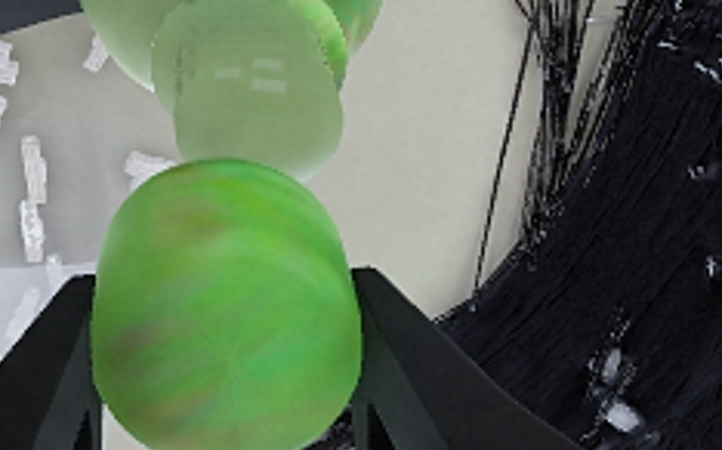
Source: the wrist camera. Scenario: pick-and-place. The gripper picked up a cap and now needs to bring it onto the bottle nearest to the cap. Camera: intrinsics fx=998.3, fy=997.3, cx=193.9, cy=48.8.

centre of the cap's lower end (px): (220, 266)
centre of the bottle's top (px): (259, 128)
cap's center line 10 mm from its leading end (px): (223, 311)
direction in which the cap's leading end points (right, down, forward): [-0.01, -0.31, 0.95]
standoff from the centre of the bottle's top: 24.4 mm
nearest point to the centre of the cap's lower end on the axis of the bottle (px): (276, 243)
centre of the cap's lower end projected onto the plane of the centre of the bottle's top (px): (212, 149)
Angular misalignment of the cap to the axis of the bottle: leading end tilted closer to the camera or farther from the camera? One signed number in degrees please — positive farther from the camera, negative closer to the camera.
13
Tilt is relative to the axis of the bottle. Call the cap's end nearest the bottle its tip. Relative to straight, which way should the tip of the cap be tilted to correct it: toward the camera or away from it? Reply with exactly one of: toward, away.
toward
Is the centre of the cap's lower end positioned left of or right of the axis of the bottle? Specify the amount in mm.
7.0 mm left
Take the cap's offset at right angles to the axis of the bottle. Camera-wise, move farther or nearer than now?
Nearer
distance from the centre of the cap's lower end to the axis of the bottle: 7.6 mm
